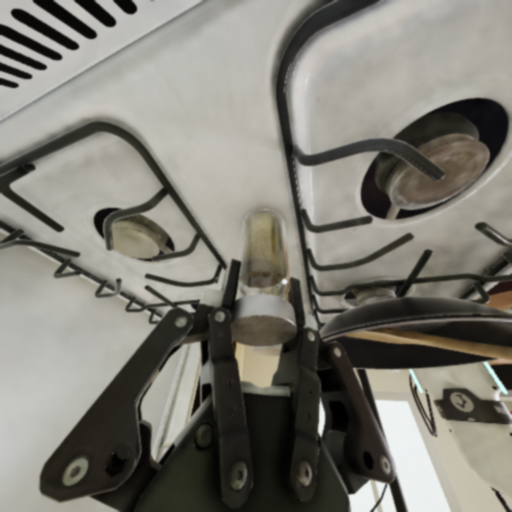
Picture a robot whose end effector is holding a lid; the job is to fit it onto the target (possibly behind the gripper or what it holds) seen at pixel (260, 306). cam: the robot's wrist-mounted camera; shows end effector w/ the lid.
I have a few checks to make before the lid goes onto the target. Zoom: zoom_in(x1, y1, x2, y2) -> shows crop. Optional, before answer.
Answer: zoom_in(220, 250, 320, 350)
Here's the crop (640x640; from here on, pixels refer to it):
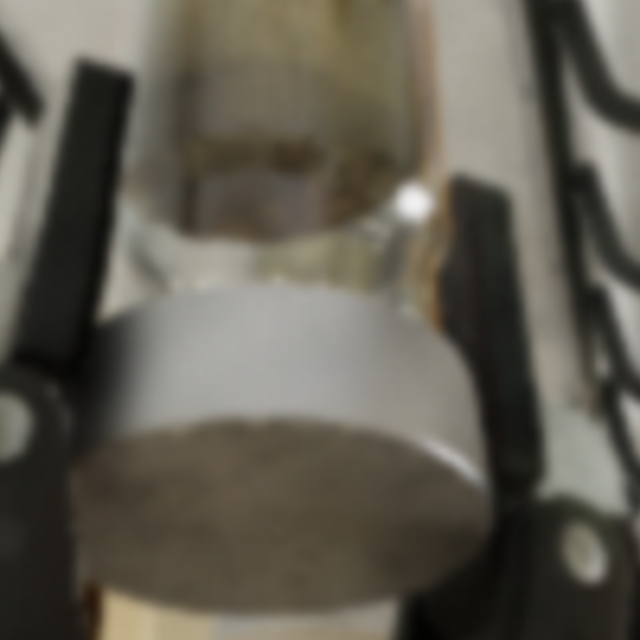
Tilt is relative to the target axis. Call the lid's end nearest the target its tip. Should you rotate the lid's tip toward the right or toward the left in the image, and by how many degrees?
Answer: Toward the right, 3°
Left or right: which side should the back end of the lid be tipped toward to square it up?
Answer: Left
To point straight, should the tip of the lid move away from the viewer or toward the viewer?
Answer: toward
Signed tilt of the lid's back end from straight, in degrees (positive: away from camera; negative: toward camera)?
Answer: -6°
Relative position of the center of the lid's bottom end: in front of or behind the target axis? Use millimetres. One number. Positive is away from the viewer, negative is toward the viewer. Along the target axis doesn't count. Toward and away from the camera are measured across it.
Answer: -1.8
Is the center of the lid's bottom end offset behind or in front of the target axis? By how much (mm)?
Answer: in front, 1.8 mm
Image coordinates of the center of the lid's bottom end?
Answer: (259, 402)
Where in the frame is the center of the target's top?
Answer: (261, 360)
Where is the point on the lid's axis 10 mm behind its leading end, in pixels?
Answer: (260, 494)
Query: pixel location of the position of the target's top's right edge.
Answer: (439, 369)
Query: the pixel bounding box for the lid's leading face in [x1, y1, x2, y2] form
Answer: [48, 278, 471, 497]
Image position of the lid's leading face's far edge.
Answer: (256, 497)
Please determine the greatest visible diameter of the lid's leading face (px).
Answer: 423 px
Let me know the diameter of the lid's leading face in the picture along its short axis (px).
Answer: 219 px
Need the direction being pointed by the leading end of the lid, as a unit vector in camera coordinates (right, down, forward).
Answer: [0.01, -0.68, 0.73]
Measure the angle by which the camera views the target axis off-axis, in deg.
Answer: 65°
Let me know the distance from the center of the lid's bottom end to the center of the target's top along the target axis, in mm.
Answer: 5.6 mm
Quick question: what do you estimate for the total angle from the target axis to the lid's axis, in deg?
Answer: 7°
